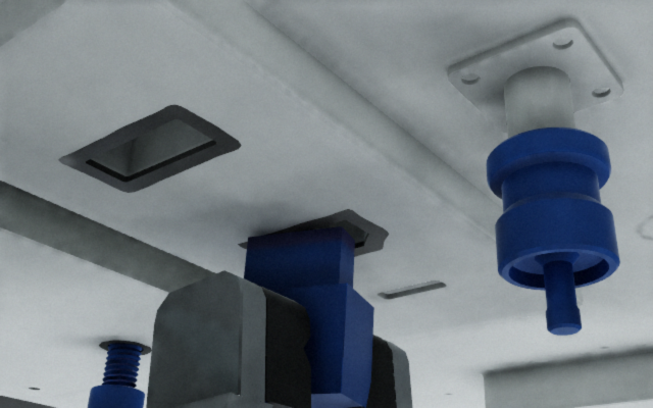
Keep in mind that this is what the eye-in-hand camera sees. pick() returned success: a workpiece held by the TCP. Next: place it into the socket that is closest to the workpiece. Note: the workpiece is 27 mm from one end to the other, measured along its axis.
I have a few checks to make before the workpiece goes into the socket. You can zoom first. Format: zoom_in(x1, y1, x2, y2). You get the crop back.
zoom_in(170, 150, 400, 380)
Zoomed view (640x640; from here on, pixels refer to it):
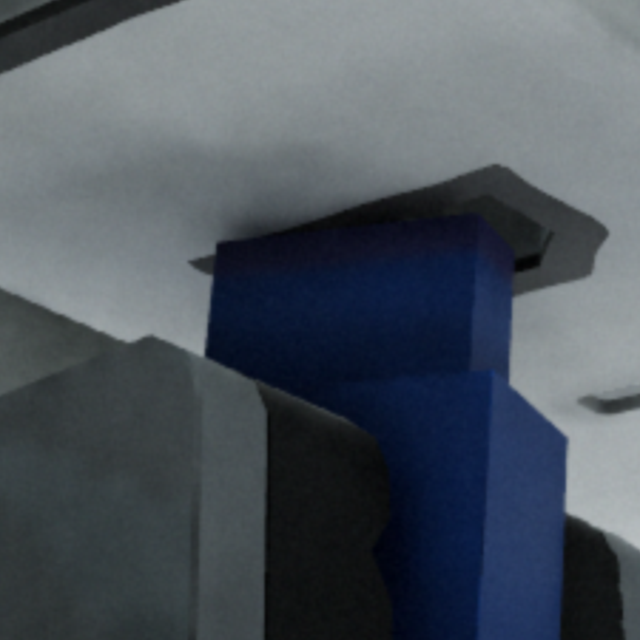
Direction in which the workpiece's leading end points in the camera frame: [0.06, -0.90, 0.43]
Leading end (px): (371, 252)
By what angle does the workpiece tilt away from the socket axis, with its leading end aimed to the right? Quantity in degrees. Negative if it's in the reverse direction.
1
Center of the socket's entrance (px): (416, 259)
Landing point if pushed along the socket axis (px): (371, 244)
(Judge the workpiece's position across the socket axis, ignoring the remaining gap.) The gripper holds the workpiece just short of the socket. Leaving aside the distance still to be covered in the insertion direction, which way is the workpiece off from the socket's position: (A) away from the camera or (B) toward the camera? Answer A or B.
B
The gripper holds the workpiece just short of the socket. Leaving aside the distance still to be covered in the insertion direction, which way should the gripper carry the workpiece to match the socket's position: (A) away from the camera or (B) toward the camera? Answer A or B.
A
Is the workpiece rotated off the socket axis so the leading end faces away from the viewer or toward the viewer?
Toward
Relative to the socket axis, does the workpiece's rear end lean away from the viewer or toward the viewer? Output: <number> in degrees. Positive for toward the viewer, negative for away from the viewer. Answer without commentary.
-2
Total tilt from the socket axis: 2°
